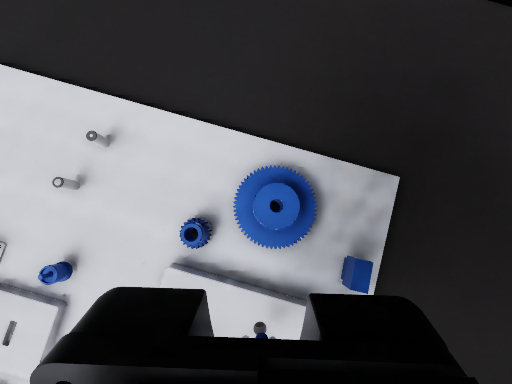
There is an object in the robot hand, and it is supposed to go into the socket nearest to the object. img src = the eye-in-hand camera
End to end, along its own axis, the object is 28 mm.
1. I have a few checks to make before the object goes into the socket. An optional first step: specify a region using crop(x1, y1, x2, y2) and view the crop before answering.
crop(210, 284, 310, 384)
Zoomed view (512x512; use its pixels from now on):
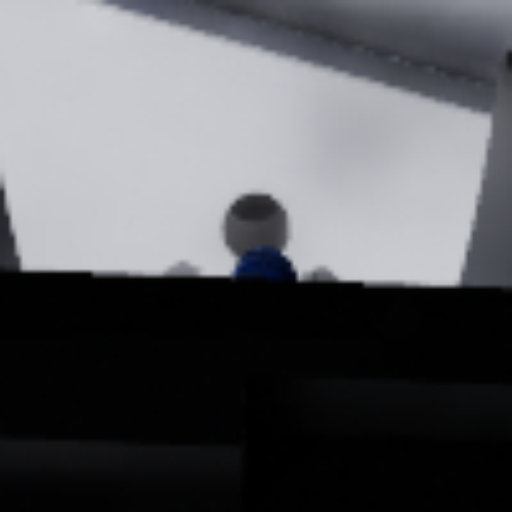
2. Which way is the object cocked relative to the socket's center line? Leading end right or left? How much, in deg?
Can't tell exactly from this view: somewhere between 31° left and 18° right. A closer look or another angle would help.
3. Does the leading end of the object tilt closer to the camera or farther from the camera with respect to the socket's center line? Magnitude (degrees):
Hard to tell from this view: somewhere between 10° closer and 39° farther. A closer look or another angle would help.
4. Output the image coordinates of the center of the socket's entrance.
(256, 228)
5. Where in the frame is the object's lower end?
(264, 281)
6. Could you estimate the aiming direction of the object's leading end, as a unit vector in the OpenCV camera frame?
[0.08, 0.24, 0.97]
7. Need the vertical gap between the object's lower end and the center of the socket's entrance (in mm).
15.9 mm
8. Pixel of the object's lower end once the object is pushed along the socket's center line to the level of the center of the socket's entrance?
(259, 229)
